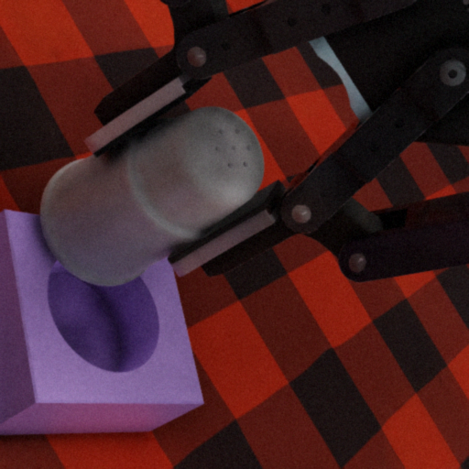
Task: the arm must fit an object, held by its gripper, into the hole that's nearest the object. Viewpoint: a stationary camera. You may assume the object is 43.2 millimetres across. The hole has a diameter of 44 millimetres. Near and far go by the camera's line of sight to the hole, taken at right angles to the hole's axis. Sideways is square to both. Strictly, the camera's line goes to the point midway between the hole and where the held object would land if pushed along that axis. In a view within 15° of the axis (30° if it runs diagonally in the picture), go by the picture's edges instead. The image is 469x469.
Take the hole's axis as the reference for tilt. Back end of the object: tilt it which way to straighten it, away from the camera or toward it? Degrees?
Away from the camera, 13°
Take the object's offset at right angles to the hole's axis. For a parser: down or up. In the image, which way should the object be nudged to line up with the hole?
down
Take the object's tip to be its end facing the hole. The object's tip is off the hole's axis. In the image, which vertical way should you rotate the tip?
Down
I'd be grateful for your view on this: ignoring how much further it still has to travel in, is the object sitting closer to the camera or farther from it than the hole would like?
farther
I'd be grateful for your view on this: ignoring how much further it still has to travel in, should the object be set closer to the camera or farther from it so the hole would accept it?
closer
